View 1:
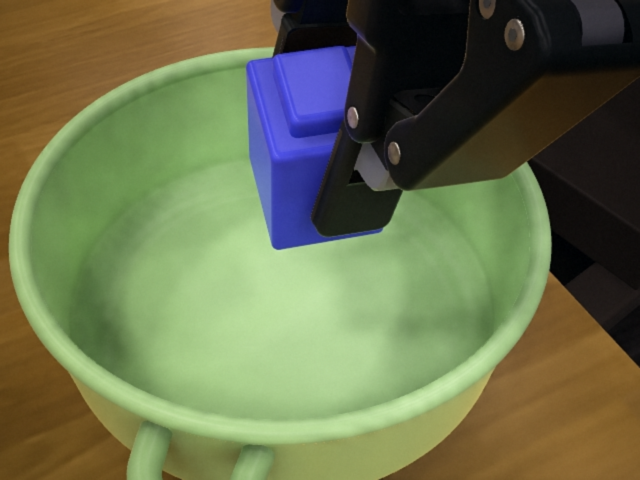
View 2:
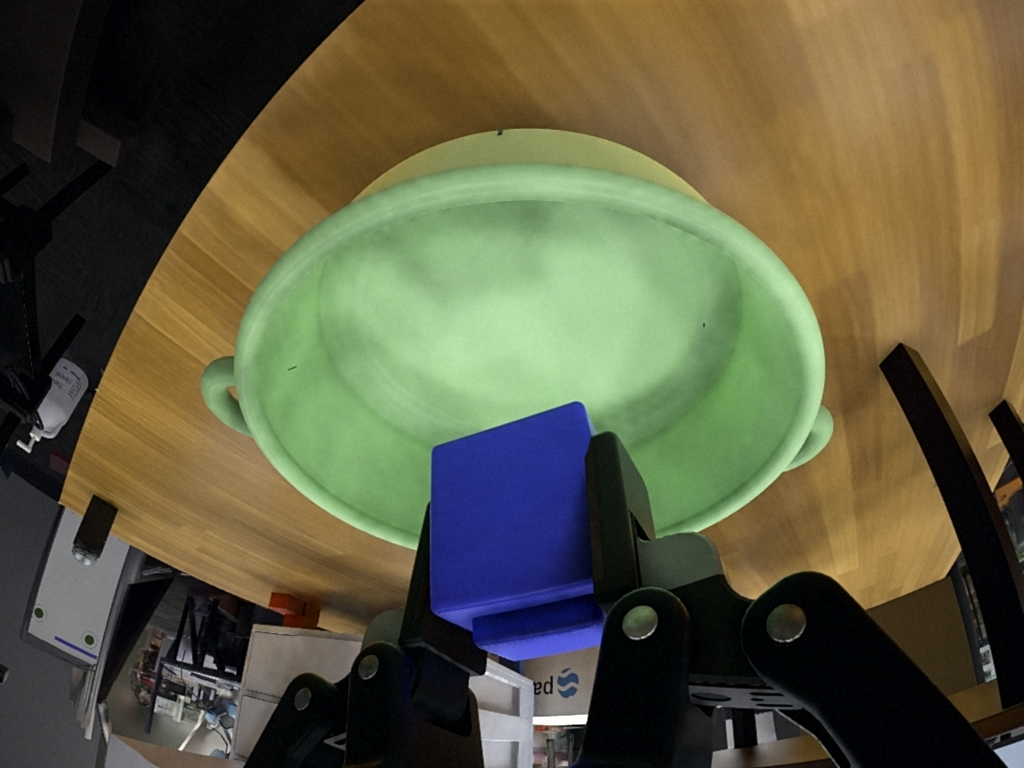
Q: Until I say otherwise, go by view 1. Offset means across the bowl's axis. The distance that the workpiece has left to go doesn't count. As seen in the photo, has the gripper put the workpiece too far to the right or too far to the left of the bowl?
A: It has put it too far to the right.
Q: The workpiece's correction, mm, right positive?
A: -9.4 mm
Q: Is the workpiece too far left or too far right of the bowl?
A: right
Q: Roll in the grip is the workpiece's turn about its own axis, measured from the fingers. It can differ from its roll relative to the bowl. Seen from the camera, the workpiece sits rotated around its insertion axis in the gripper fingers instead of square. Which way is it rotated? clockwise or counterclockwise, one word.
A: clockwise
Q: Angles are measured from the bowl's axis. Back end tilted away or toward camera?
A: toward
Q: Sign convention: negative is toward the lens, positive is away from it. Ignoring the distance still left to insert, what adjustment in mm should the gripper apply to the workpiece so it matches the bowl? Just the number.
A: 1.0
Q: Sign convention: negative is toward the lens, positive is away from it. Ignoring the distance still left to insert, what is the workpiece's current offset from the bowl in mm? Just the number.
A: -1.0
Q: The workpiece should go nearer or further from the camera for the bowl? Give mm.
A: Further, 1.0 mm.
